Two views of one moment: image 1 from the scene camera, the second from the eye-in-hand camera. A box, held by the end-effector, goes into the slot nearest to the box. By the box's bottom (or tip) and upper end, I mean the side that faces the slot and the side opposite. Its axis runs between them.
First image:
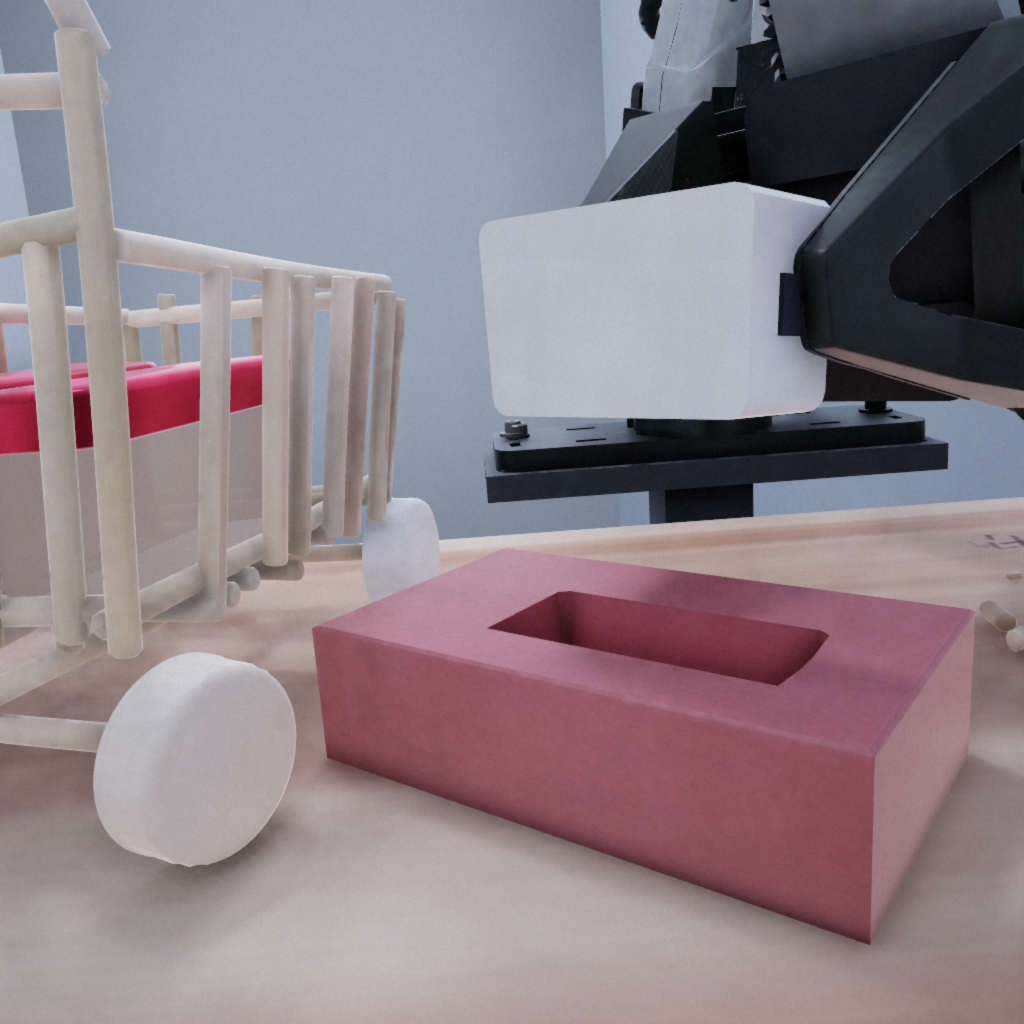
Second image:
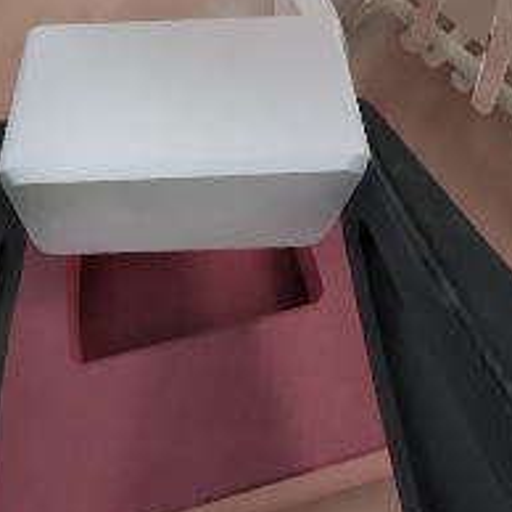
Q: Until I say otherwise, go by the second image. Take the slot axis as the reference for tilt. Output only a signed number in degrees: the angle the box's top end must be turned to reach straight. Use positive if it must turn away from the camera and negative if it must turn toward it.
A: 4.6
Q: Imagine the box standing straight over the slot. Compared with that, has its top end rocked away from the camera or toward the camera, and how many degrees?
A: Toward the camera, 4.6 degrees.
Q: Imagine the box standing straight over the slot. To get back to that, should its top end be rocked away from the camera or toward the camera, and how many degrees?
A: Away from the camera, 4.6 degrees.
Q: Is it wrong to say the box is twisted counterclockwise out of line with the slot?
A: Yes
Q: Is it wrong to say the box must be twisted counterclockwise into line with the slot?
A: No
